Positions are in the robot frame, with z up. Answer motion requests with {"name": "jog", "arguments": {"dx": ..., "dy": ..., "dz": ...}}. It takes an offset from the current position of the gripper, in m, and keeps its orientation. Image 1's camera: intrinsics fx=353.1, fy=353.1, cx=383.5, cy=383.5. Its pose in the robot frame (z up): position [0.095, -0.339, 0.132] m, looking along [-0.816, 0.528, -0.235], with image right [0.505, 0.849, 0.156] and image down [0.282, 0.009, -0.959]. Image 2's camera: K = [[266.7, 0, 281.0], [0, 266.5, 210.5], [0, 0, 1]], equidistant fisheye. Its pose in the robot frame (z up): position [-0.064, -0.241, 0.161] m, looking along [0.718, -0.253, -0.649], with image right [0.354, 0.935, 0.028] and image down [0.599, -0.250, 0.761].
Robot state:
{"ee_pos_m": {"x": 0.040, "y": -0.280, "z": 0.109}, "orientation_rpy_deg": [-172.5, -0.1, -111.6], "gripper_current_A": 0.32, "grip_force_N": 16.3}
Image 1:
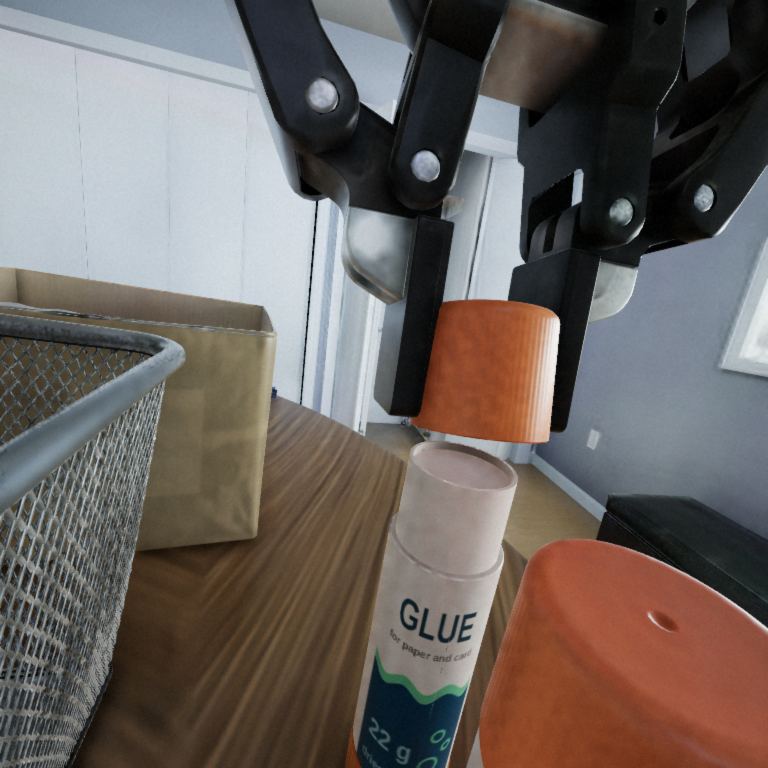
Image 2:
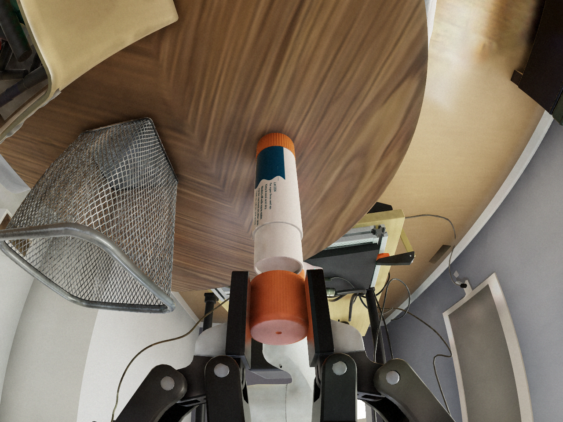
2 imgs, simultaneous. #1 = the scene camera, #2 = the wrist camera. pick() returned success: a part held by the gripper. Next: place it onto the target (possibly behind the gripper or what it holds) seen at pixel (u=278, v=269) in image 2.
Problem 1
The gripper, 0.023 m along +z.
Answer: {"name": "jog", "arguments": {"dx": 0.000, "dy": 0.000, "dz": 0.023}}

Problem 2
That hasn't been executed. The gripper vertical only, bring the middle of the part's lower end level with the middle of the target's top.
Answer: {"name": "jog", "arguments": {"dx": 0.000, "dy": 0.000, "dz": -0.009}}
